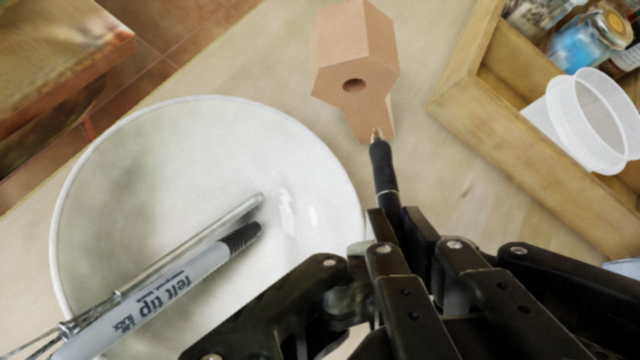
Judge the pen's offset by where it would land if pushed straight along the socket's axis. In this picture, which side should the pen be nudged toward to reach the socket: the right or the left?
It should be nudged toward the left.

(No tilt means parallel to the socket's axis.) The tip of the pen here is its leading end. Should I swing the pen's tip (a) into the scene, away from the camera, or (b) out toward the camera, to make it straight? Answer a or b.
b

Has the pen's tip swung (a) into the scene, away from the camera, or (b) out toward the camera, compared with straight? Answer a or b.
a

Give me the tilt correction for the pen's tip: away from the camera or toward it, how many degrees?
Toward the camera, 16°

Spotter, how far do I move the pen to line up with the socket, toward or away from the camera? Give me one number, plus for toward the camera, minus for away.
-2.1 mm

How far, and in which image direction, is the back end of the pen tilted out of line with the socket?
2° to the right
